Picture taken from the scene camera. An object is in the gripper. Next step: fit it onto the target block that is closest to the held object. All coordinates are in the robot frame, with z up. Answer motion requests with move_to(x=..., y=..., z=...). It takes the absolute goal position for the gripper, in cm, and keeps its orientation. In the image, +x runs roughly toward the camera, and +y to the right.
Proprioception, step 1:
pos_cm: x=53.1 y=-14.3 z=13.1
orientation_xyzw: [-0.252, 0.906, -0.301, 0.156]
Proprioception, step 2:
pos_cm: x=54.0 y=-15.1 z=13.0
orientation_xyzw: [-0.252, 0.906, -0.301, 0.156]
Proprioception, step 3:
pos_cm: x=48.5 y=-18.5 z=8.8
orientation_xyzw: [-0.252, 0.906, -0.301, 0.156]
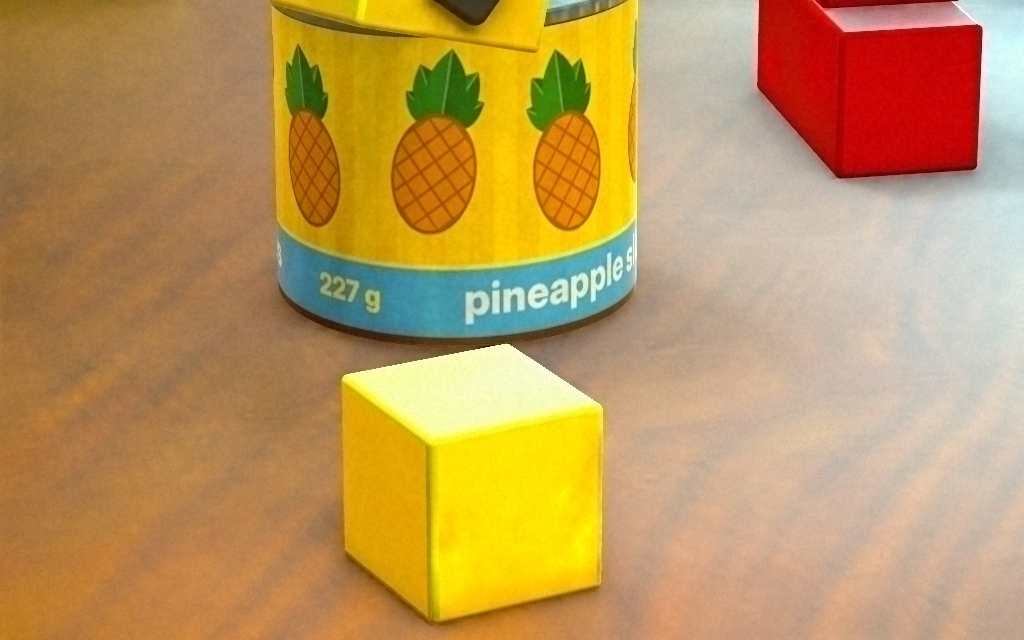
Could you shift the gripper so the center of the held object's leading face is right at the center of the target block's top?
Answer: move_to(x=48.9, y=-17.5, z=3.4)
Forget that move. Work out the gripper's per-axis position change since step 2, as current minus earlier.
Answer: x=-5.5 y=-3.4 z=-4.2
